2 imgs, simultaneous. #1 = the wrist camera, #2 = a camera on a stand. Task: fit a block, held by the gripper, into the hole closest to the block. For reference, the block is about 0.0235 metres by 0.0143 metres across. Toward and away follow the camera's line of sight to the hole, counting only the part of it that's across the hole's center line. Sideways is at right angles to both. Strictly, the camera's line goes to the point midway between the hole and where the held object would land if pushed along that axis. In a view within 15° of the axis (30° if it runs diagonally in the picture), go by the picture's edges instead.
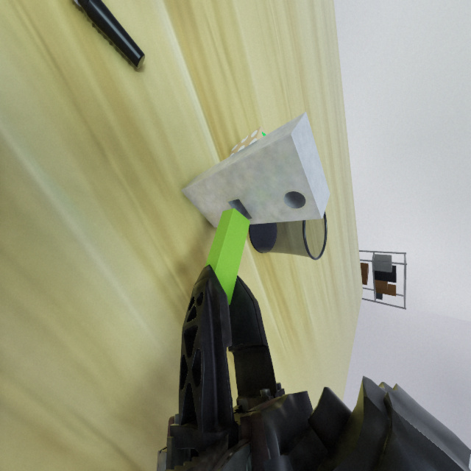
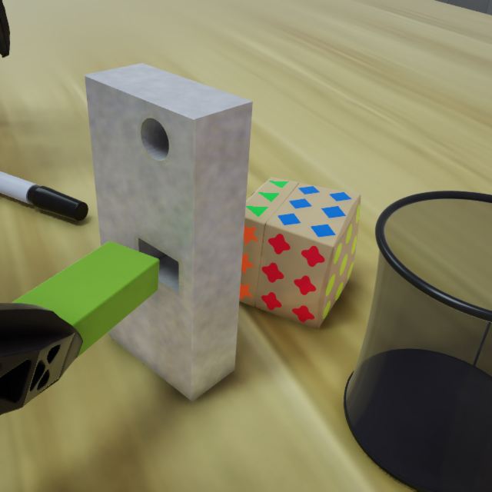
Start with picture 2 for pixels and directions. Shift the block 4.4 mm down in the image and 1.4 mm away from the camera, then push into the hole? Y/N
No. Tilt the block's back end 7° up in the image and 15° away from the camera, pivoting on its leading end. Then make that move, and guide it straight in.
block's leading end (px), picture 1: [236, 216]
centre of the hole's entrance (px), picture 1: [240, 210]
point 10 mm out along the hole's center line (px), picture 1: [235, 217]
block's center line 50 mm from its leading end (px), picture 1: [221, 270]
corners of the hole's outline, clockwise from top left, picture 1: [227, 201], [238, 198], [252, 218], [241, 219]
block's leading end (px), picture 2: [134, 265]
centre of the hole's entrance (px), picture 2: [158, 265]
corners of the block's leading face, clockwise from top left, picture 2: [109, 239], [160, 258], [158, 290], [109, 270]
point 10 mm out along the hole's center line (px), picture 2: [138, 275]
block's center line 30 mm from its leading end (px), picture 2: [83, 301]
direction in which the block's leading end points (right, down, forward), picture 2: [0.42, -0.40, 0.81]
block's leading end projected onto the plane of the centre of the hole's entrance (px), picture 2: [155, 254]
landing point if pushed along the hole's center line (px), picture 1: [242, 208]
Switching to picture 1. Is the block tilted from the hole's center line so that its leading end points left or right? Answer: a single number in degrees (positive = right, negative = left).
-17
